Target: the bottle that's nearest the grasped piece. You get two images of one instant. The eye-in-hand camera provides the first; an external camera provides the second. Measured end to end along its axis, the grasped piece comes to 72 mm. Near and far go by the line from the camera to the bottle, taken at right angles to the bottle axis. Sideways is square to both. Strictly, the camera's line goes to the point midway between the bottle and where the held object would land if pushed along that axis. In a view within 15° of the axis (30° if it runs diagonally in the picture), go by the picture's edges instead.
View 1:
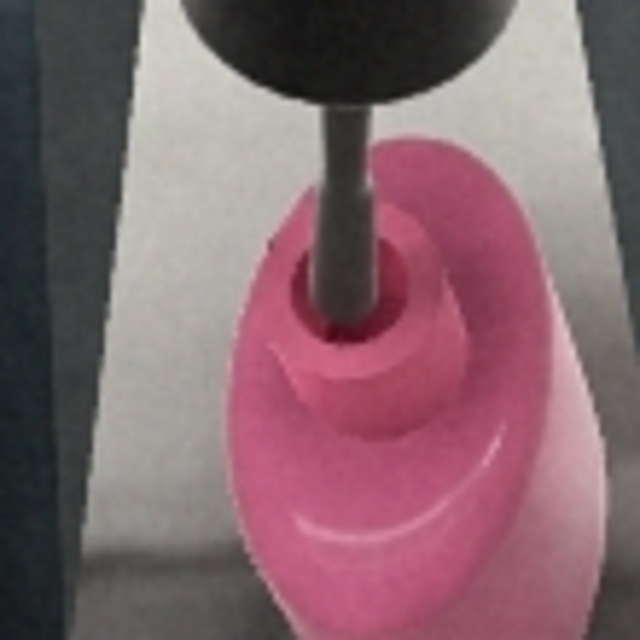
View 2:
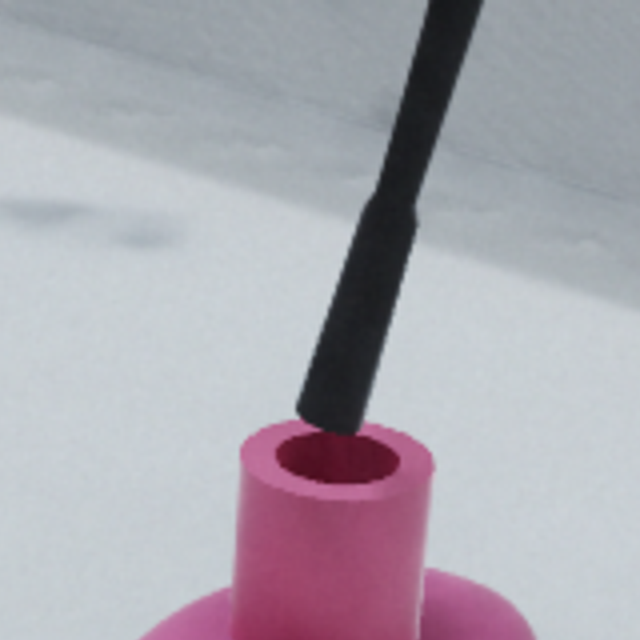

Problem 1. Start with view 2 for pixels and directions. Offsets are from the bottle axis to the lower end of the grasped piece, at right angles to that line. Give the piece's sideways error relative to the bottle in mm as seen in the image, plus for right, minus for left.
-0.7 mm
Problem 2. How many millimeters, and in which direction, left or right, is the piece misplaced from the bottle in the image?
0.7 mm, left
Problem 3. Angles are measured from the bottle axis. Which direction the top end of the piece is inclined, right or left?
It is inclined to the right.
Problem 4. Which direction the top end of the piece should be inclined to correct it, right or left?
It should be inclined to the left.
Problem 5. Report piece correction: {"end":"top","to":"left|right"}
{"end":"top","to":"left"}
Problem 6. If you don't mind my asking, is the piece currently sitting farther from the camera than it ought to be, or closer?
closer
